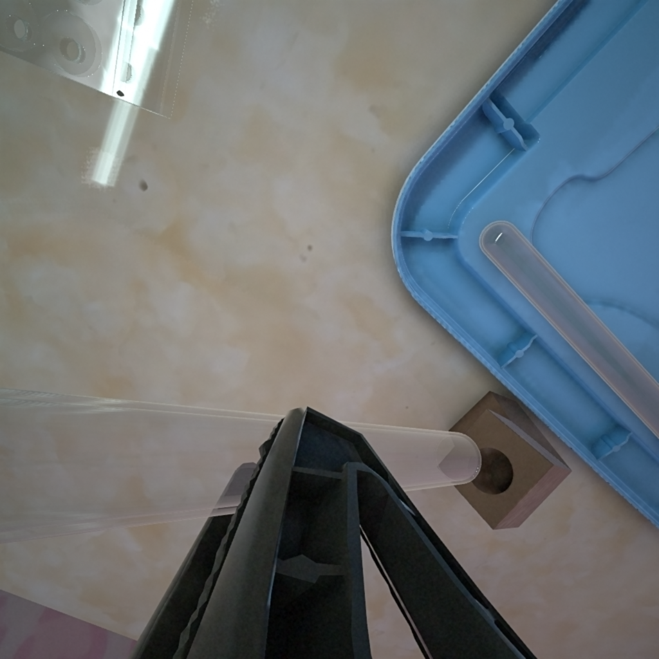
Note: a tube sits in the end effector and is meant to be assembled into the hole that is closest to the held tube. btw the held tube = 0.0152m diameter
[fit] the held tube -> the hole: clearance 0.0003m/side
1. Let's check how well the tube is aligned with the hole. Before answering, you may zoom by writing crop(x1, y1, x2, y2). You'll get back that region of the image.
crop(370, 380, 540, 550)
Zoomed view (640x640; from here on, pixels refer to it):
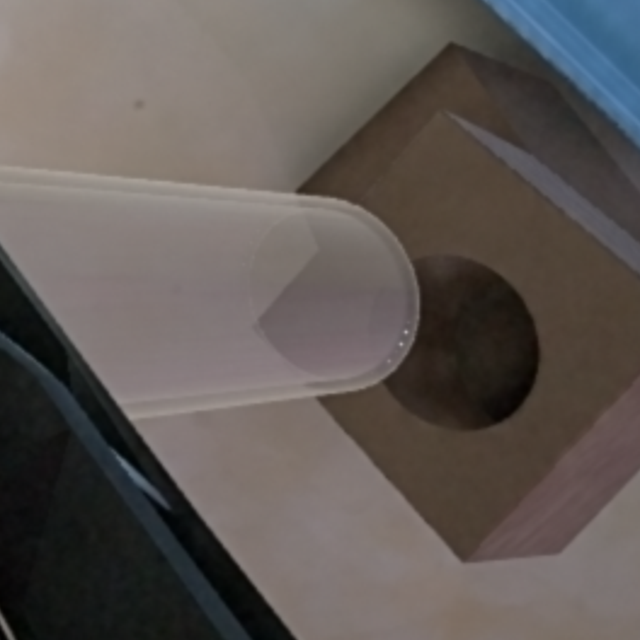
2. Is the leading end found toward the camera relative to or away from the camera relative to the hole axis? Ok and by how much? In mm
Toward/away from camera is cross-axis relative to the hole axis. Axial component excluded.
0.4 mm away
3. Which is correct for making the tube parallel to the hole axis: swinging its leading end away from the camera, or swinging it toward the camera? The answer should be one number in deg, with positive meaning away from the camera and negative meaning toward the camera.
-1.2
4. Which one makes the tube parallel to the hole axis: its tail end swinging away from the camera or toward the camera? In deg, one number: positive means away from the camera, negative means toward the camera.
1.2
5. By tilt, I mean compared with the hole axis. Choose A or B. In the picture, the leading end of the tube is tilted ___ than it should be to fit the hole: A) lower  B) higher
B
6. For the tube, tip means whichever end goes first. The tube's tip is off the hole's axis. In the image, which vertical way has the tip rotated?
Up
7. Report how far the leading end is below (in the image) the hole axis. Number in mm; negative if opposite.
-1.8
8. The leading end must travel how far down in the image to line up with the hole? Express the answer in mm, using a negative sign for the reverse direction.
1.8
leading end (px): (326, 292)
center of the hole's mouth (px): (450, 340)
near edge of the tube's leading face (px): (420, 312)
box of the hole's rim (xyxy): [368, 254, 539, 431]
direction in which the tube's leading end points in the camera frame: [0.65, 0.24, 0.72]
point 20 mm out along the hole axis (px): (367, 323)
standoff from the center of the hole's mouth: 28.0 mm
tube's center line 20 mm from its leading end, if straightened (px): (210, 265)
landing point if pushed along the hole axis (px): (448, 320)
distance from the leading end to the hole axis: 1.8 mm
